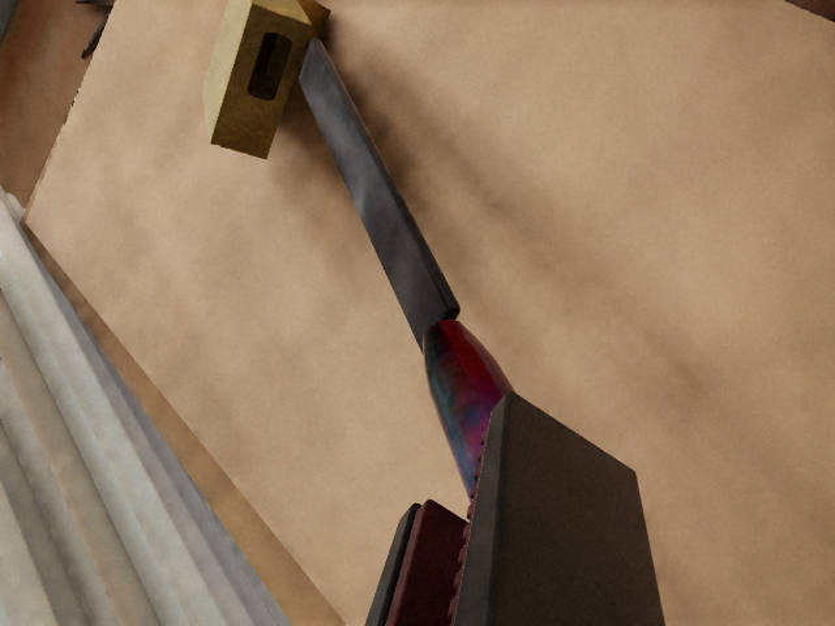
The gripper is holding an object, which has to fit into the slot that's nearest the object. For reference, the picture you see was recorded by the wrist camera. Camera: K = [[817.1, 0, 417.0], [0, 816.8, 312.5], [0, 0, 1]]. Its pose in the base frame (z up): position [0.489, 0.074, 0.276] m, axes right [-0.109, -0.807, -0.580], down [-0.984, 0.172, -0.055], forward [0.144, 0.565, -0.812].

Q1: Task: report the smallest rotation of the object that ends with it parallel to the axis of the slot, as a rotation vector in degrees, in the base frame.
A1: [-4, 11, 7]
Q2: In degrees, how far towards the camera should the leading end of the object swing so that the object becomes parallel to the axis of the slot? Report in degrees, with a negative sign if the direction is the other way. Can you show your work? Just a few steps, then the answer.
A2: Leading end at (308, 60)
50 mm back along its center line: (362, 170)
If it were straight, that would be at (344, 127)
The difference has a component of 49.3 px farther from the camera
At about 4.31 px/mm, that's 49.3 / 4.31 = 11.4 mm
Its back end leans asin(11.4 / 50) = 13° that way, so its leading end points closer to the camera
Answer: -13
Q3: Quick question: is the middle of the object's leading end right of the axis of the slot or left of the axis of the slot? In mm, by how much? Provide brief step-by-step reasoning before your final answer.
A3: Leading end at (308, 60), slot at (269, 67)
Gap along the axis ≈ 2.6 mm
Pushed straight in, it lands at (307, 57)
Its miss has a component of 38.4 px right
Scale that way ≈ 3.81 px/mm
Offset = 38.4 / 3.81 = 10.1 mm
Answer: 10.1 mm right
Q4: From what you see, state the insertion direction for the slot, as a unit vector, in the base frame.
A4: [0.67, 0.57, -0.48]
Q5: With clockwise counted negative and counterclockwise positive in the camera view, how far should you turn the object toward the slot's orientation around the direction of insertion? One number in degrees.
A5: -4°
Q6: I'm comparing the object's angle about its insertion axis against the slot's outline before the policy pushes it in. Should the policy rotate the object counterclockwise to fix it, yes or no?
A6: No.
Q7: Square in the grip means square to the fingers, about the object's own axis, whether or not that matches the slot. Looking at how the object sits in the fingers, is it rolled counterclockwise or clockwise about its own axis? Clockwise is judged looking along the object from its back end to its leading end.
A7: Counterclockwise
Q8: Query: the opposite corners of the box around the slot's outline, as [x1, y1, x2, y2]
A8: [247, 32, 292, 100]
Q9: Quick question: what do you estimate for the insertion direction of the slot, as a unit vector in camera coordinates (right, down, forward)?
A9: [-0.26, -0.53, 0.81]
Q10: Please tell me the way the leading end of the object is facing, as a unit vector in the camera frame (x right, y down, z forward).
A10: [-0.33, -0.69, 0.65]
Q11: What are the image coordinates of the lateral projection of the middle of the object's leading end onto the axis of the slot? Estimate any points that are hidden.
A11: (270, 70)
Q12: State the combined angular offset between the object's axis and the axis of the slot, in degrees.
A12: 13
